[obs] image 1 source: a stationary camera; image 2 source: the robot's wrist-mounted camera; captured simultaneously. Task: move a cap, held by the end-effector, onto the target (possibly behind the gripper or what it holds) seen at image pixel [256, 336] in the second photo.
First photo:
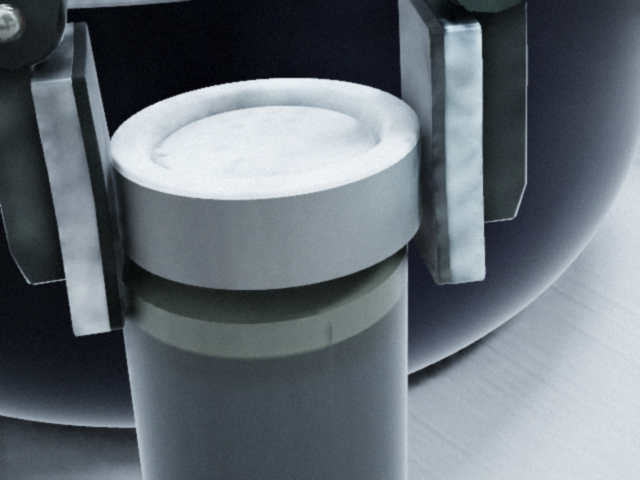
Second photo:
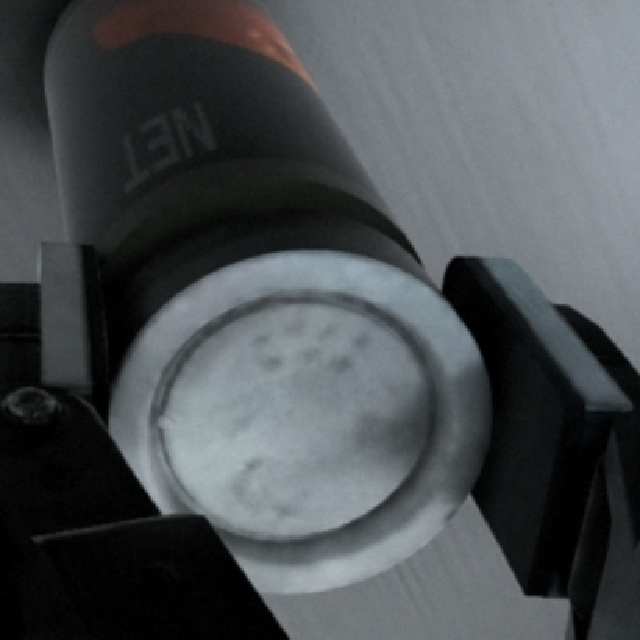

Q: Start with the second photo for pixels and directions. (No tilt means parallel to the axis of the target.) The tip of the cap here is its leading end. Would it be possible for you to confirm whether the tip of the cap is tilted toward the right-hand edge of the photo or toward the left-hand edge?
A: It is tilted toward the left-hand edge.

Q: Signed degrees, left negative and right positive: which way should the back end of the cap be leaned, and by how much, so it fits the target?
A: -2°

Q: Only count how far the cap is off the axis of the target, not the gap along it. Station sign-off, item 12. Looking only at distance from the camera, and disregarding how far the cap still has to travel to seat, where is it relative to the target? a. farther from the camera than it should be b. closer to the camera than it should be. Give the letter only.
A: a

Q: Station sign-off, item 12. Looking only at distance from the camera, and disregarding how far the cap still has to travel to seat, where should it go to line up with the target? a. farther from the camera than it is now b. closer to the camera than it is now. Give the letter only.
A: b

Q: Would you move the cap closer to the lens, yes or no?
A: Yes

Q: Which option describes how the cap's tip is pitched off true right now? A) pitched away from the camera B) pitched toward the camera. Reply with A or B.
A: A

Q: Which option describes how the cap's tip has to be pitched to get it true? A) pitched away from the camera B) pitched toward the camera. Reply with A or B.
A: B
